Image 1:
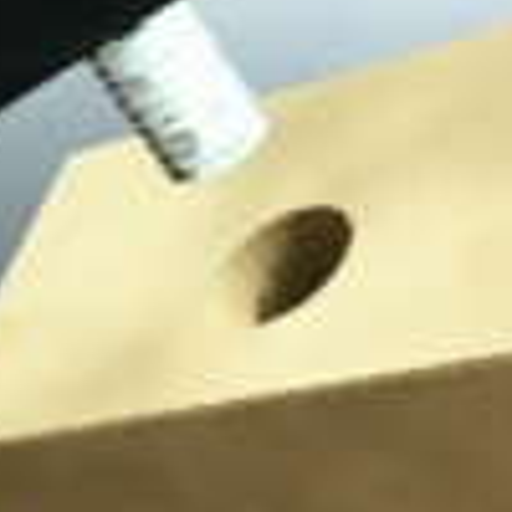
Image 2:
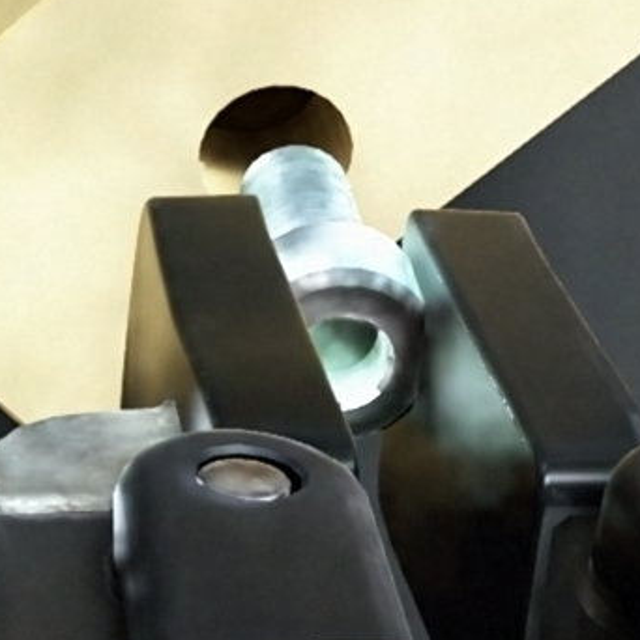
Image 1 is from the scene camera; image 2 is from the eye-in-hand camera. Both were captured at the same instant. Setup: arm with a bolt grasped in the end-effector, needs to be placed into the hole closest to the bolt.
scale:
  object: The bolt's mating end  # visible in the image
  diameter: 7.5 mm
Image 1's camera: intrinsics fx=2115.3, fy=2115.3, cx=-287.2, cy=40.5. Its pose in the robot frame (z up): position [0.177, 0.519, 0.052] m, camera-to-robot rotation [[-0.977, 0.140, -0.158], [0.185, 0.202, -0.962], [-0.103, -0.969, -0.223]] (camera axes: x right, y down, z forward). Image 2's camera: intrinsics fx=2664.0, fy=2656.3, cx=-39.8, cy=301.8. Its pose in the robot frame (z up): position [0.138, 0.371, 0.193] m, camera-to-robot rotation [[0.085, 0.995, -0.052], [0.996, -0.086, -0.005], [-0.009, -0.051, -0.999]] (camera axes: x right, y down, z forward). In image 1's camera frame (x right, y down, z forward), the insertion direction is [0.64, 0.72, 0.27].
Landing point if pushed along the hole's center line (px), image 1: (299, 246)
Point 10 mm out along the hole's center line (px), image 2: (296, 223)
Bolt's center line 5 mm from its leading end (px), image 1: (175, 86)
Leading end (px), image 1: (216, 145)
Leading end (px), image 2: (293, 195)
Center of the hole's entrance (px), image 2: (275, 153)
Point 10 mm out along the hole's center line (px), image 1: (191, 161)
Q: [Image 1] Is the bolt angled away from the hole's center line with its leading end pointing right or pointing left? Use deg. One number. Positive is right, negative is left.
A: -4.1
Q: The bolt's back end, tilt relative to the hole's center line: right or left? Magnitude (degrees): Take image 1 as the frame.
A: Right, 4.1°
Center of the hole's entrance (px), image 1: (278, 266)
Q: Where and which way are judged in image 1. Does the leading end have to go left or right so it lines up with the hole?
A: Left
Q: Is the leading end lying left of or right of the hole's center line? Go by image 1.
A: Right
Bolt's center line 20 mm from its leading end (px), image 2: (331, 332)
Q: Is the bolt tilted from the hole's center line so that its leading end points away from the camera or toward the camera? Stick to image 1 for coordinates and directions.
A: Toward
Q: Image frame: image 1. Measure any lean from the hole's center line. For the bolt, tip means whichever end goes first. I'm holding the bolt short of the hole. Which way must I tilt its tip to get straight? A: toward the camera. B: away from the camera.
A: B
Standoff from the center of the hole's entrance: 10 mm
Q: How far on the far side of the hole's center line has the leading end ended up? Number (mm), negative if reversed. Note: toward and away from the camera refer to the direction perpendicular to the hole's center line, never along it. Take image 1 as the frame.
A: 0
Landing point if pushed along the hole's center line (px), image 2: (273, 130)
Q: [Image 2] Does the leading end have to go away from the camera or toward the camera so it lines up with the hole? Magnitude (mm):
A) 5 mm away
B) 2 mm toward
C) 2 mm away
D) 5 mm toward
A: C
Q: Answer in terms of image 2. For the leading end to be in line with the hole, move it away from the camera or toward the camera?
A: Away
